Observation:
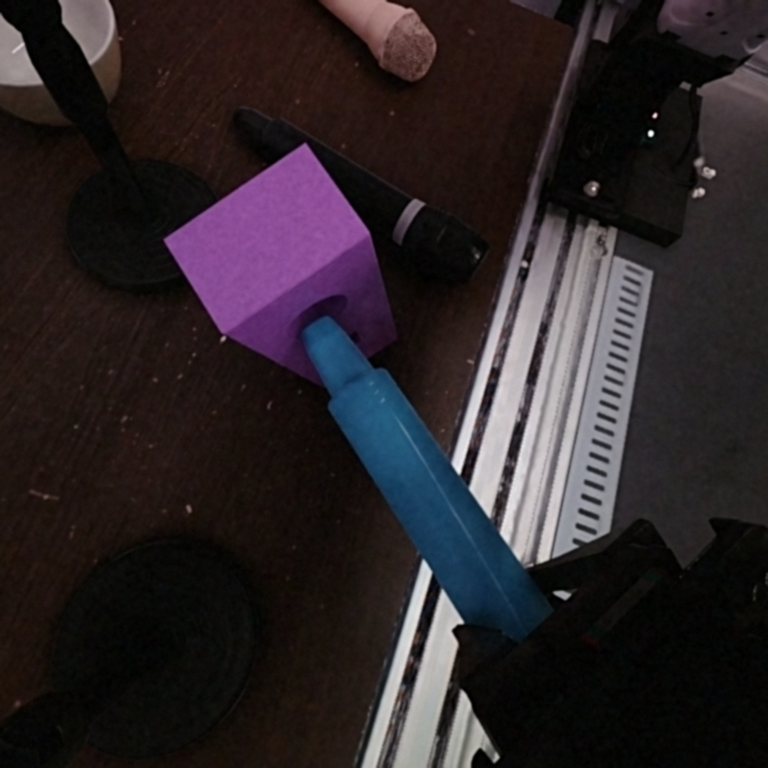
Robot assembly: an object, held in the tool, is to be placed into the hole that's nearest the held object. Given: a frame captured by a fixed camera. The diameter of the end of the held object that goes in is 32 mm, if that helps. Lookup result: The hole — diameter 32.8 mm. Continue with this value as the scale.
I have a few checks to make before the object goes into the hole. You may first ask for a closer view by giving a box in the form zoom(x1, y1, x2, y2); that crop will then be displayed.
zoom(170, 240, 490, 560)
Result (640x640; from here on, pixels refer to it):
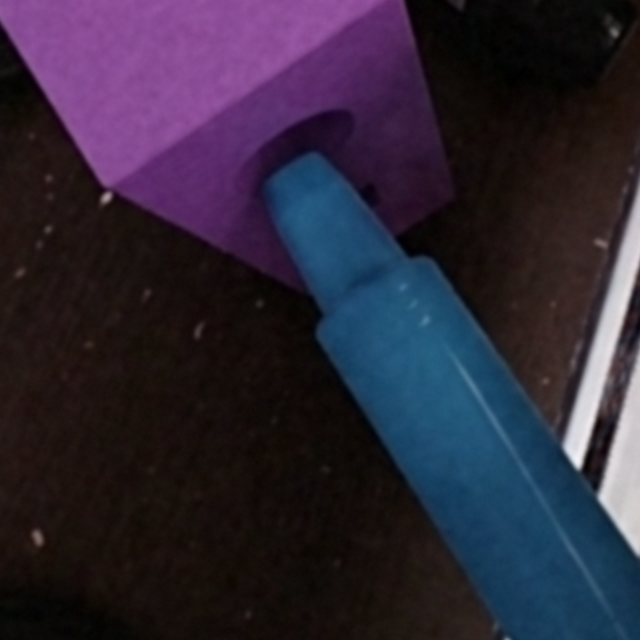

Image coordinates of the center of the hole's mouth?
(295, 155)

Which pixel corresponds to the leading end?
(291, 172)

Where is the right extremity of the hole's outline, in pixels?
(354, 116)

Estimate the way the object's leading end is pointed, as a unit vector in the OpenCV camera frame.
[-0.55, -0.81, 0.18]

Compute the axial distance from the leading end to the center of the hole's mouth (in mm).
1.0 mm

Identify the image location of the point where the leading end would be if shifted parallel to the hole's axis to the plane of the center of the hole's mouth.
(289, 169)

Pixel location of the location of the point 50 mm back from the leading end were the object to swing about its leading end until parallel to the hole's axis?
(408, 348)

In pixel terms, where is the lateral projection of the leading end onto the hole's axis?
(297, 158)

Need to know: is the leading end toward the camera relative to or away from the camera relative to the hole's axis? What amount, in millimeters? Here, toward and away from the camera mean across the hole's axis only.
away, 5.6 mm

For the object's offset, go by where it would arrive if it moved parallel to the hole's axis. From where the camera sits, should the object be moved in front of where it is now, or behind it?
in front
